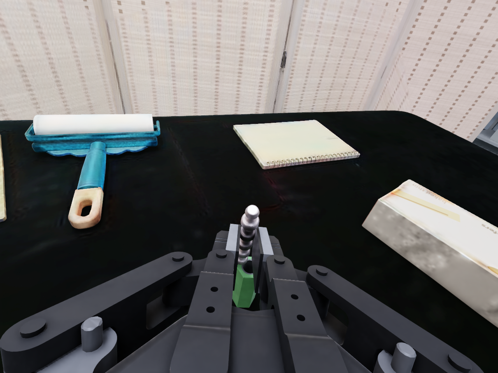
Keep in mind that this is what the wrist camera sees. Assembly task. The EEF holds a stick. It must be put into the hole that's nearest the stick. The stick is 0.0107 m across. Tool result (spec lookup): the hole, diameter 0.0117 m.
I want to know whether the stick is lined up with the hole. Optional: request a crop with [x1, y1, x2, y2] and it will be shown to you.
[190, 200, 290, 300]
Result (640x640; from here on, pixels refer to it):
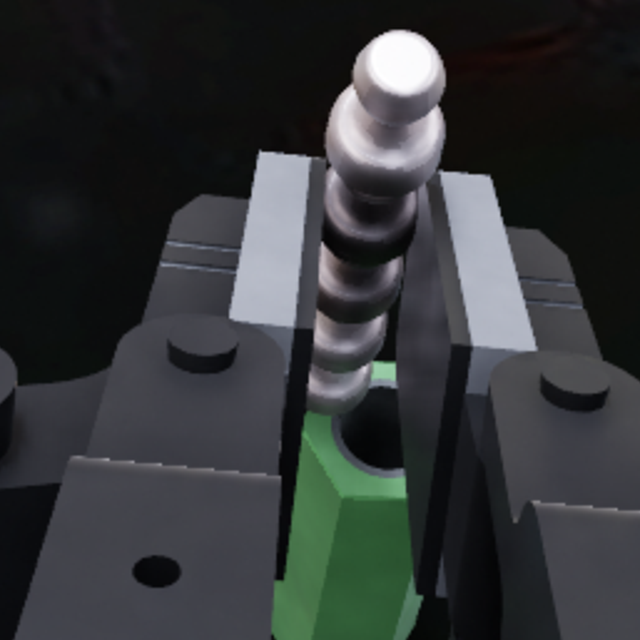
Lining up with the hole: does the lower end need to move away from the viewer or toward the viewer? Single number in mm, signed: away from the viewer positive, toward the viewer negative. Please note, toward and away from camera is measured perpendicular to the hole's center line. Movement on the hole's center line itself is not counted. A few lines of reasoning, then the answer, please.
Lower end at (328, 374), hole at (385, 427)
Gap along the axis ≈ 3.5 mm
Pushed straight in, it lands at (325, 389)
Its miss has a component of 22.8 px away from the viewer
Scale that way ≈ 6.94 px/mm
Offset = 22.8 / 6.94 = 3.3 mm
Answer: -3.3
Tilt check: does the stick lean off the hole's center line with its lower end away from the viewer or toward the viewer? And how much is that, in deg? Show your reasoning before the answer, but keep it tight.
Lower end at (328, 374)
50 mm back along its center line: (368, 206)
If it were straight, that would be at (379, 99)
The difference has a component of 95.4 px toward the viewer
At about 7.3 px/mm, that's 95.4 / 7.3 = 13.1 mm
Its back end leans asin(13.1 / 50) = 15° that way, so its lower end points away from the viewer
Answer: away, 15 degrees
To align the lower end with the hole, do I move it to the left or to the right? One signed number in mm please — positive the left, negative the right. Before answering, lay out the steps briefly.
Lower end at (328, 374), hole at (385, 427)
Gap along the axis ≈ 3.5 mm
Pushed straight in, it lands at (325, 389)
Its miss has a component of 66.6 px to the left
Scale that way ≈ 7.92 px/mm
Offset = 66.6 / 7.92 = 8.4 mm
Answer: -8.4
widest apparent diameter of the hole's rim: 94 px
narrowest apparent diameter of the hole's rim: 82 px
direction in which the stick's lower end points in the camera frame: [-0.11, 0.58, 0.81]
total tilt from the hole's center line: 15 degrees
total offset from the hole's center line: 9.0 mm
